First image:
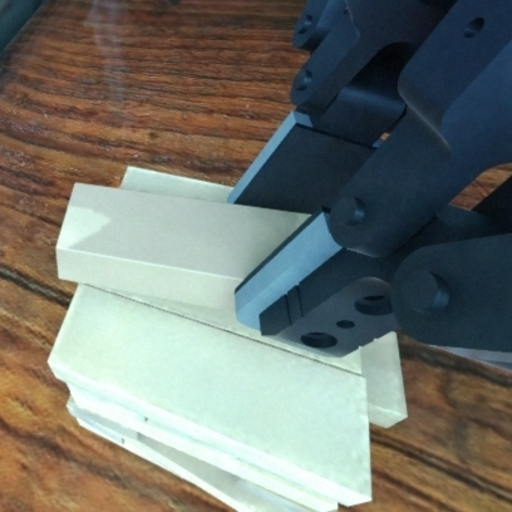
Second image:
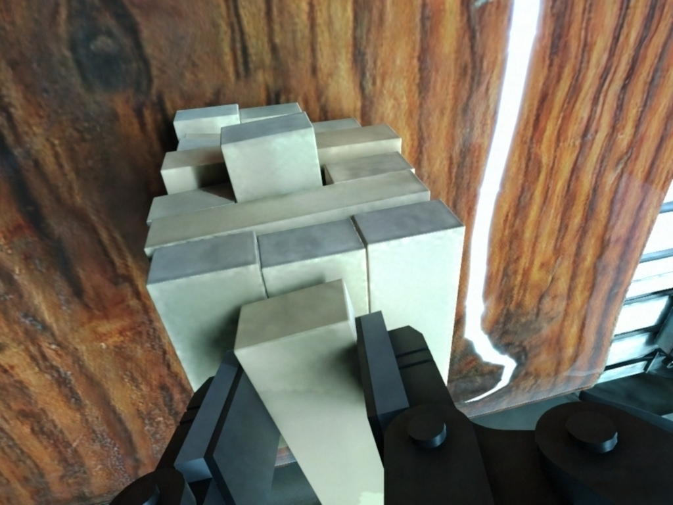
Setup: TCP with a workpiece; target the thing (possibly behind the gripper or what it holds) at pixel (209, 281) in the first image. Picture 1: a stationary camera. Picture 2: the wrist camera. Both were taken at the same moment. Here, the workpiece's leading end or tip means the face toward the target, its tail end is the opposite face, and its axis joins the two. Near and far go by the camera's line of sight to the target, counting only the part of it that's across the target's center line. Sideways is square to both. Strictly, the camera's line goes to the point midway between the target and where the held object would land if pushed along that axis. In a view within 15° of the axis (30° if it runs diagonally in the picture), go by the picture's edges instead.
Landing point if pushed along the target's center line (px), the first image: [193, 276]
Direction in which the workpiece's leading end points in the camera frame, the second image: [-0.08, -0.53, 0.85]
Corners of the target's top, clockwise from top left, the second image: [258, 268], [367, 247], [375, 428], [301, 446]
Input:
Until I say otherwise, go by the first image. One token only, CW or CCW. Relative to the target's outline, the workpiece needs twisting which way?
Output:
CW
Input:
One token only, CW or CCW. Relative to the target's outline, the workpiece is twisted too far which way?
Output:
CCW
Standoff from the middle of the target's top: 6.4 mm
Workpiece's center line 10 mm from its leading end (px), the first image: [200, 244]
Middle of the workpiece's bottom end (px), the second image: [334, 393]
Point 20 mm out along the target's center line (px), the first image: [216, 245]
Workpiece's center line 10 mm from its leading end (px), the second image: [337, 424]
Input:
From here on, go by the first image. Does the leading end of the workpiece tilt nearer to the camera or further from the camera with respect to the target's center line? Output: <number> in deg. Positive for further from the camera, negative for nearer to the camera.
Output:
-7
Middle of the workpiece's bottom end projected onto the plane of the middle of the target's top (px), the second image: [329, 374]
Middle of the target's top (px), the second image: [328, 364]
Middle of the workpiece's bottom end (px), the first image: [194, 265]
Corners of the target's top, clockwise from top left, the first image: [102, 215], [360, 282], [364, 376], [75, 281]
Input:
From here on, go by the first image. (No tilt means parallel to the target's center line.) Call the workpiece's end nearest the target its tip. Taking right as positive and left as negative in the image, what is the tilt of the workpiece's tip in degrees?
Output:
-4°
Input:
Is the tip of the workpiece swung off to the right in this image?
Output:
No.
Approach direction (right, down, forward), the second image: [-0.21, -0.56, 0.80]
